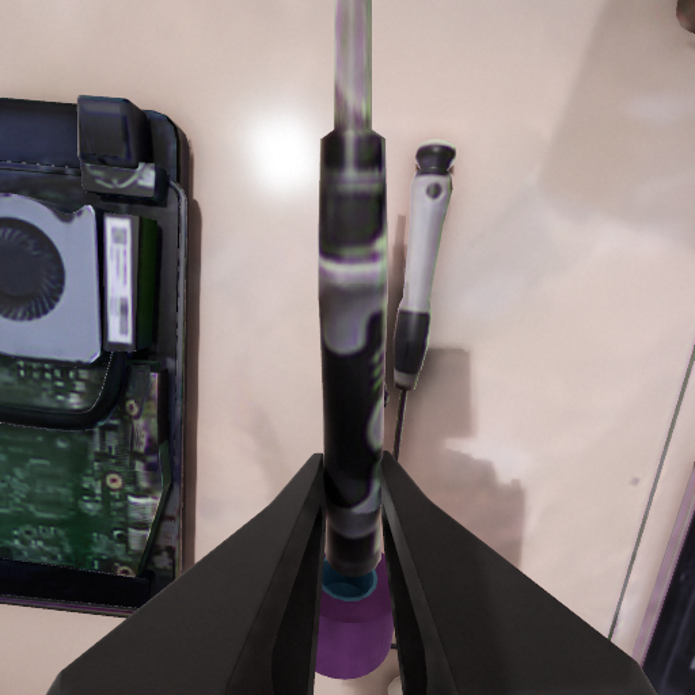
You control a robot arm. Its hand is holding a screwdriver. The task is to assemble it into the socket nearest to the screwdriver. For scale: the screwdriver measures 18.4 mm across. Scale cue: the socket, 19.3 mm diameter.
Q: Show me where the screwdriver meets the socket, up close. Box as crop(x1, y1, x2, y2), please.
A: crop(120, 275, 540, 695)
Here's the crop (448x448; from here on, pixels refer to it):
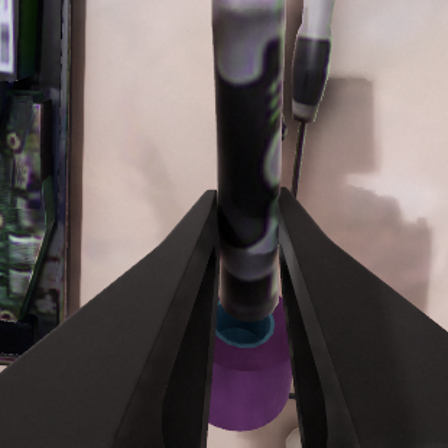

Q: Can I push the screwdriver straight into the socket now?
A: Not yet. Tilt the screwdriver's rear end 5° right and 17° farther from the camera, pivoting on its leading end. Move the screwdriver 1.3 mm left and 8.8 mm farther from the camera. Then push it straight in.
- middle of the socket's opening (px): (241, 319)
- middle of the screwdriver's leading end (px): (249, 294)
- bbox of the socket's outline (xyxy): [213, 298, 270, 344]
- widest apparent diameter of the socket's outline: 58 px
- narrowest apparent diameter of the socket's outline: 45 px

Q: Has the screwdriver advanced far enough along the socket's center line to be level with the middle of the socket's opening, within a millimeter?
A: no
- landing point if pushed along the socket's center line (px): (242, 341)
